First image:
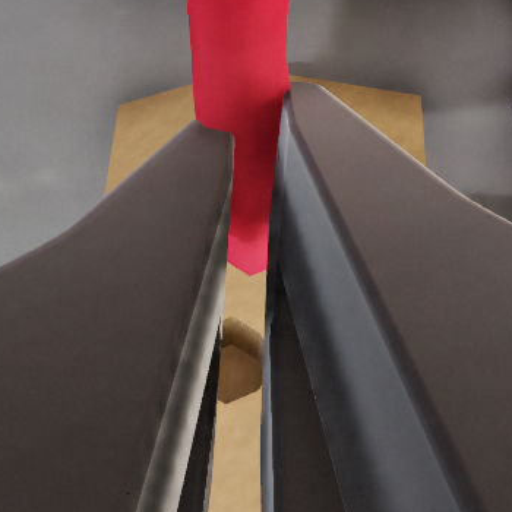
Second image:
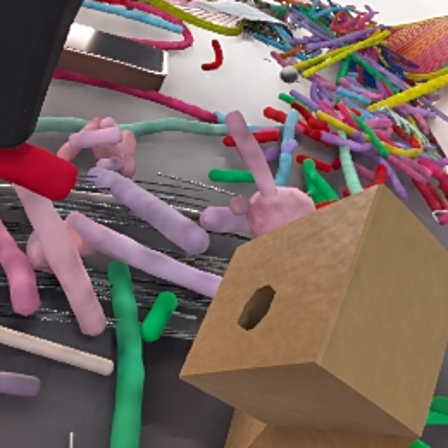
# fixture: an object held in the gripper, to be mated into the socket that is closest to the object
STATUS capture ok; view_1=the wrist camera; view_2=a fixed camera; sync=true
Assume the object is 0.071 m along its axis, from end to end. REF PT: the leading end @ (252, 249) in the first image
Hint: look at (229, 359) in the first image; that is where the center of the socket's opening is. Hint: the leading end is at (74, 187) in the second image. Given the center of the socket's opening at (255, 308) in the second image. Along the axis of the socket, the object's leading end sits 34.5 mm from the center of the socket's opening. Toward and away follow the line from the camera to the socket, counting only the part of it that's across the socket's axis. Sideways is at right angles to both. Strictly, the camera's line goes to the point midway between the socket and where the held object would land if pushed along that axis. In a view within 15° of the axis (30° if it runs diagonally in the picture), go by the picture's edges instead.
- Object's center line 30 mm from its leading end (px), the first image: (256, 60)
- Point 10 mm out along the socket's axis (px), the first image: (229, 332)
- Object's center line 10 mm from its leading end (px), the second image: (15, 159)
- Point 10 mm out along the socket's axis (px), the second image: (206, 276)
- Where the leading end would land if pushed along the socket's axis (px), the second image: (256, 299)
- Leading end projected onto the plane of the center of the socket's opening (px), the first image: (247, 361)

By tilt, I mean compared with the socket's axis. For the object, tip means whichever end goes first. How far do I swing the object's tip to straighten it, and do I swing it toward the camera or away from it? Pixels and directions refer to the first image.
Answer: 4.1°, away from the camera

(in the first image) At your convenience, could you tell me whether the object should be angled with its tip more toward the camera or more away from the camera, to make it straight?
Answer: Away

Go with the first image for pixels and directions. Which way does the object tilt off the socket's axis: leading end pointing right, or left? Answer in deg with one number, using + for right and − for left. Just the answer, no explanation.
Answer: 0.3

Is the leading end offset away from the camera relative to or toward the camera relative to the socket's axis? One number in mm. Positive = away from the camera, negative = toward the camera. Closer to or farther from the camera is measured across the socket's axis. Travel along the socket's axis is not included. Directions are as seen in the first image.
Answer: -0.2

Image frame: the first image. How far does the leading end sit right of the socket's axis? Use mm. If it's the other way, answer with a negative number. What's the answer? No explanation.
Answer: 2.0

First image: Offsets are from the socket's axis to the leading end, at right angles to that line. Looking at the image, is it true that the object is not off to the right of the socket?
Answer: No

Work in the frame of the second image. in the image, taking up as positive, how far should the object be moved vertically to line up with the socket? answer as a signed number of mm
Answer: -1.2 mm
